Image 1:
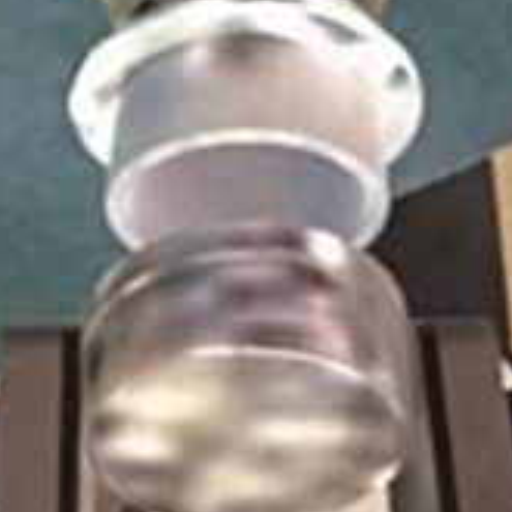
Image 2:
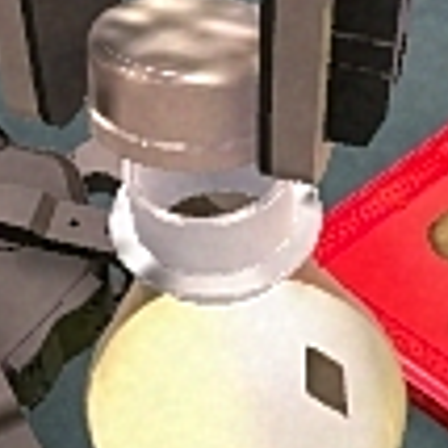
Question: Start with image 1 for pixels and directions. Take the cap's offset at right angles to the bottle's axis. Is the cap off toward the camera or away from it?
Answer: away
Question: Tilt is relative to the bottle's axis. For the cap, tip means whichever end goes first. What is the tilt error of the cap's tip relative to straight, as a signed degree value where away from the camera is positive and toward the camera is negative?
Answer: +12°
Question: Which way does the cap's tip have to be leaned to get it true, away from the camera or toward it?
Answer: Toward
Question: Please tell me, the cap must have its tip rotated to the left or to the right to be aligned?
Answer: To the right.
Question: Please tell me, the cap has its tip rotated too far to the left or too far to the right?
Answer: Too far to the left.
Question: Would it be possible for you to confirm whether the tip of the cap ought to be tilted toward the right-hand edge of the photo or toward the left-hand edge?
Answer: It ought to be tilted toward the right-hand edge.
